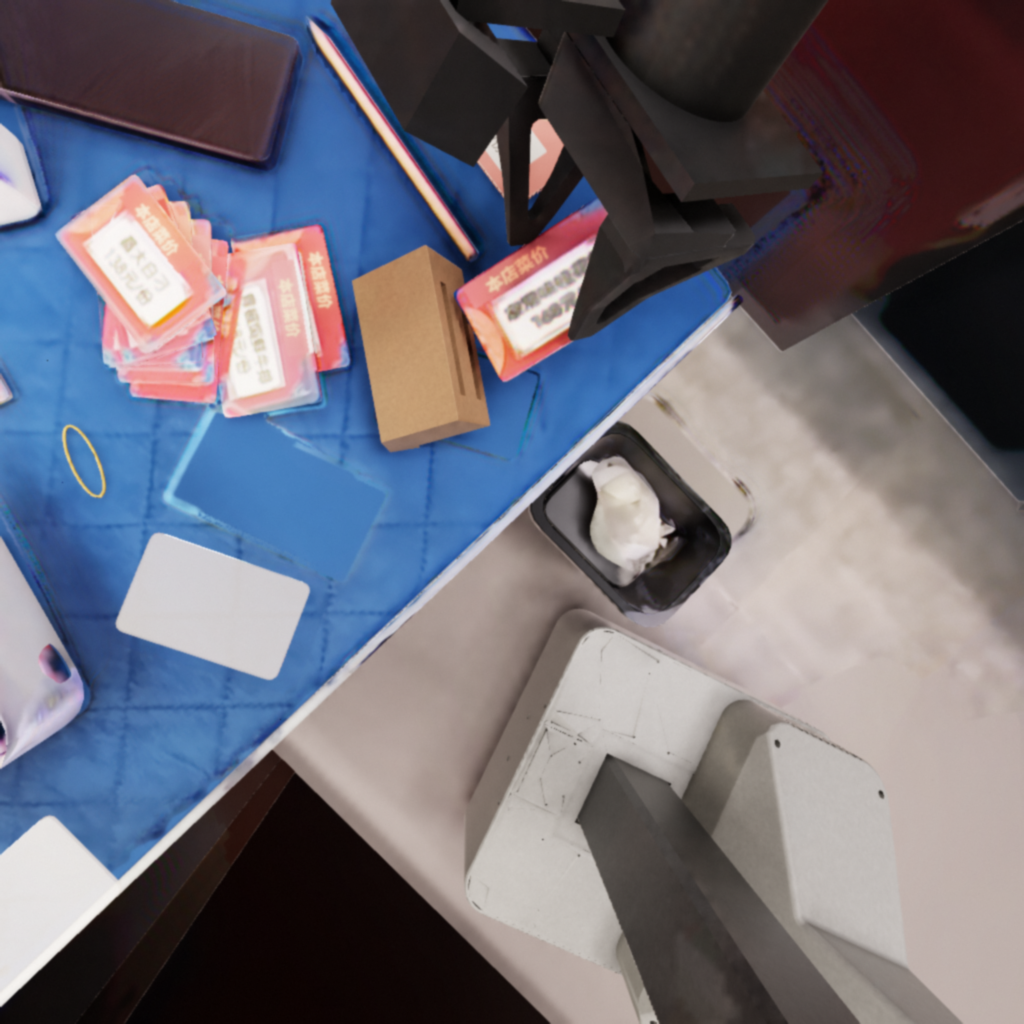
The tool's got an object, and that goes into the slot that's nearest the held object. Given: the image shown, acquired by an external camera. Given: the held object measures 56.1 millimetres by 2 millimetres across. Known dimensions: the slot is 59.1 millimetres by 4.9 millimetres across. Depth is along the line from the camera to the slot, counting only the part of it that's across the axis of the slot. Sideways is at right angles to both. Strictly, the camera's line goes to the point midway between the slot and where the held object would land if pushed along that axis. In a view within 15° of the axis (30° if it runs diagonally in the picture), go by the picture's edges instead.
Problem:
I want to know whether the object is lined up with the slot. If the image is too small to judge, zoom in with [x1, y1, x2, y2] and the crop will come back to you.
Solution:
[420, 250, 660, 490]
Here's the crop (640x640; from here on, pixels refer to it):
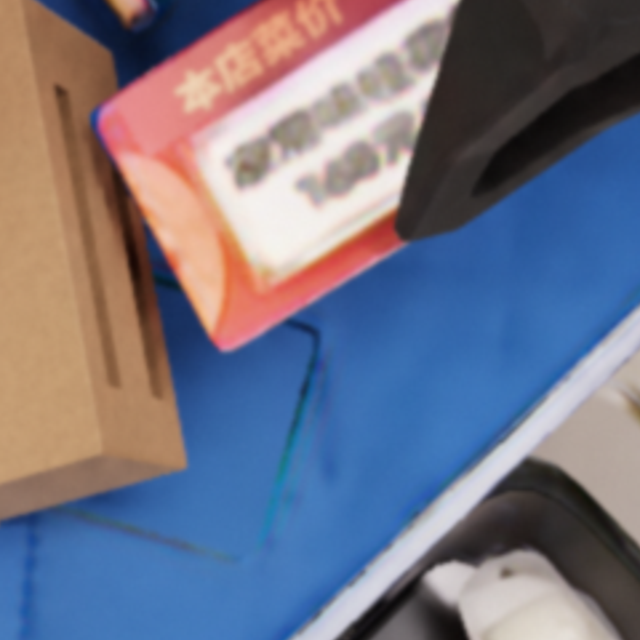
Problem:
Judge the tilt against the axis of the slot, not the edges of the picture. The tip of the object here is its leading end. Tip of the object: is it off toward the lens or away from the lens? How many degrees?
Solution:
Toward the lens, 22°
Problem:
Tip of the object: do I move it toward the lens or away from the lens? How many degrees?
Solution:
Away from the lens, 22°
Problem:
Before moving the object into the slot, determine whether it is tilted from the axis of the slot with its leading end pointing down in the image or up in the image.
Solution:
down
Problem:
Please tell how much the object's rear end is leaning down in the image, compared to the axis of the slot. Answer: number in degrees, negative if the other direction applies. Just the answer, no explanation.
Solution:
-12
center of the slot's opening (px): (88, 237)
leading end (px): (152, 235)
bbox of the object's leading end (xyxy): [85, 117, 220, 355]
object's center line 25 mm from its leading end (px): (264, 163)
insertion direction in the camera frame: [-0.88, 0.17, 0.44]
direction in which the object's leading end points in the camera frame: [-0.86, 0.49, 0.15]
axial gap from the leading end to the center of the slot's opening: 11.8 mm
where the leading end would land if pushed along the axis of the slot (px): (100, 254)
